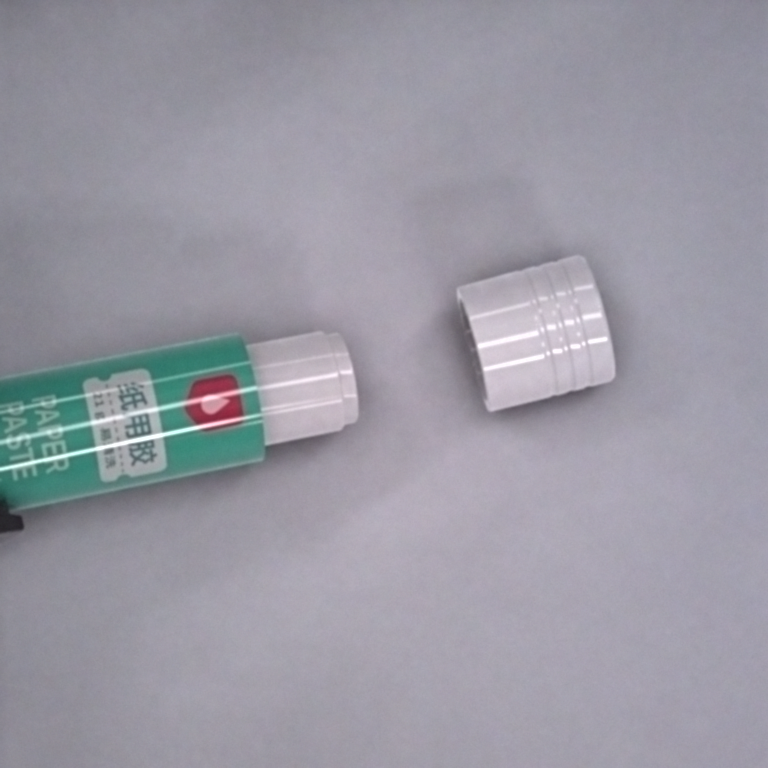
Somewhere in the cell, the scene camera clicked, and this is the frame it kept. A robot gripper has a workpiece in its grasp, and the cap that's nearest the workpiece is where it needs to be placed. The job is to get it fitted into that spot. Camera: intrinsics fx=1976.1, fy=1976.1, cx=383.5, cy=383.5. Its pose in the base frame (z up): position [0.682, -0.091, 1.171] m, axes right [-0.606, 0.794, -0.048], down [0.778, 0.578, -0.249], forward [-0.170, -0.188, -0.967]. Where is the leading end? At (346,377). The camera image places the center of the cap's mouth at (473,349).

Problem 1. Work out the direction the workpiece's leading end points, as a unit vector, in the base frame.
[-0.76, 0.61, -0.20]
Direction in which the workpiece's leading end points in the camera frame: [0.96, -0.19, 0.20]
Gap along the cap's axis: 25 mm
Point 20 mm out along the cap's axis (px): (373,375)

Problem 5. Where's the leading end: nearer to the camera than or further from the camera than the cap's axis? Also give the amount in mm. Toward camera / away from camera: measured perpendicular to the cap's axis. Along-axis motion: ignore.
Hard to tell from this view: probably between 6 mm nearer and 7 mm further. I'd look again from closer, or from another side.
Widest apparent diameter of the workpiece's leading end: 91 px
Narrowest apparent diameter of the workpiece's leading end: 17 px

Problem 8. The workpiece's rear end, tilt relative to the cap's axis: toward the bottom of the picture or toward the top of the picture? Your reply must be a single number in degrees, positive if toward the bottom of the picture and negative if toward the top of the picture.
-3

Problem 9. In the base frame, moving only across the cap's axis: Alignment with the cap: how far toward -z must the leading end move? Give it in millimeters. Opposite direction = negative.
3

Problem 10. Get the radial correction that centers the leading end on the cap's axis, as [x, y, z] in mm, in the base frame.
[0.1, 0.1, -3.2]
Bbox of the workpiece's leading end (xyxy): [334, 332, 358, 422]

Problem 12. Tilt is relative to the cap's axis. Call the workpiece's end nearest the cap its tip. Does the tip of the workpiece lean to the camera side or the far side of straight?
It leans to the far side, by 11°.

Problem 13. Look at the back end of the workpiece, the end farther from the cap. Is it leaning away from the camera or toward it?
Toward it
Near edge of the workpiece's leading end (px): (355,375)
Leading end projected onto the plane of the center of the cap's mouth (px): (472,344)

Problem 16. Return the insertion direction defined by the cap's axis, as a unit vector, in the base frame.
[-0.78, 0.62, 0.00]
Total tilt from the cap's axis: 11 degrees
